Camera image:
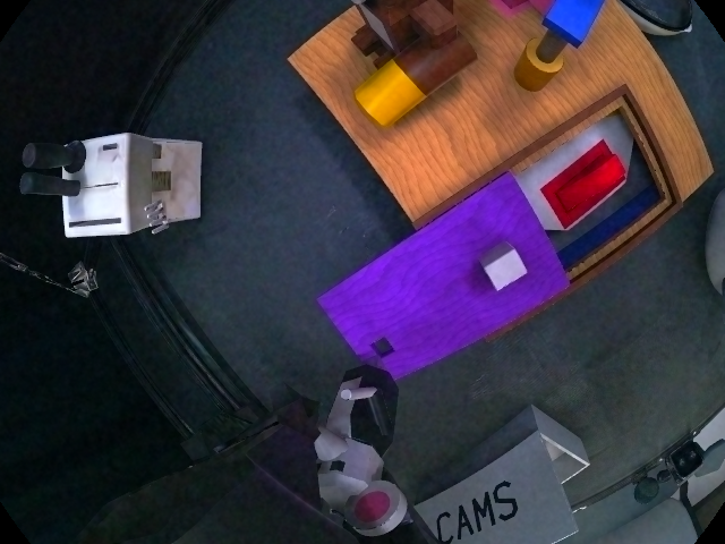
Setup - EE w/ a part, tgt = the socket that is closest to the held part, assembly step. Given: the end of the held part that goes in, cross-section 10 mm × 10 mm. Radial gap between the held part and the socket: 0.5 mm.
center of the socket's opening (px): (382, 347)
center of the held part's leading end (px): (375, 361)
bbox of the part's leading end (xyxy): [365, 353, 385, 369]
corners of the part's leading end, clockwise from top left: (365, 358), (379, 353), (385, 364), (372, 369)
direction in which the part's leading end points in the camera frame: [0.17, -0.26, 0.95]
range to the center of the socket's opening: 18.7 cm
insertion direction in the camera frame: [0.27, -0.26, 0.93]
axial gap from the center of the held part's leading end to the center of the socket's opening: 26 mm
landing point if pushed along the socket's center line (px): (385, 339)
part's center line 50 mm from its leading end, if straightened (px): (346, 424)

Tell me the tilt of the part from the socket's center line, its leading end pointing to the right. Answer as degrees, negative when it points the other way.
-6

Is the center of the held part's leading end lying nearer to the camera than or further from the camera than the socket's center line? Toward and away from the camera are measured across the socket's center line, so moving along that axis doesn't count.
nearer

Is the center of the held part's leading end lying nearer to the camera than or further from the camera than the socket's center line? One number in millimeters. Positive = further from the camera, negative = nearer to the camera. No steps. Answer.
-7

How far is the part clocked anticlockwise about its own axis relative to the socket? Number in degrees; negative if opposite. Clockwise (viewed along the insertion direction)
-8

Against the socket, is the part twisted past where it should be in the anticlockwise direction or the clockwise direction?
clockwise

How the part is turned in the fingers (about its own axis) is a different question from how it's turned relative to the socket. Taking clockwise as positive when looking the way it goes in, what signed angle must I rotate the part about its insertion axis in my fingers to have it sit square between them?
-9°

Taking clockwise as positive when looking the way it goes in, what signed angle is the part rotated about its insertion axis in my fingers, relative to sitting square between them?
9°

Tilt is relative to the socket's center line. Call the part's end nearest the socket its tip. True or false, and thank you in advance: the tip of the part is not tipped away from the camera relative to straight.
False

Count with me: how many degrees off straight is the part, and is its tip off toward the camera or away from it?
2 degrees, away from the camera.
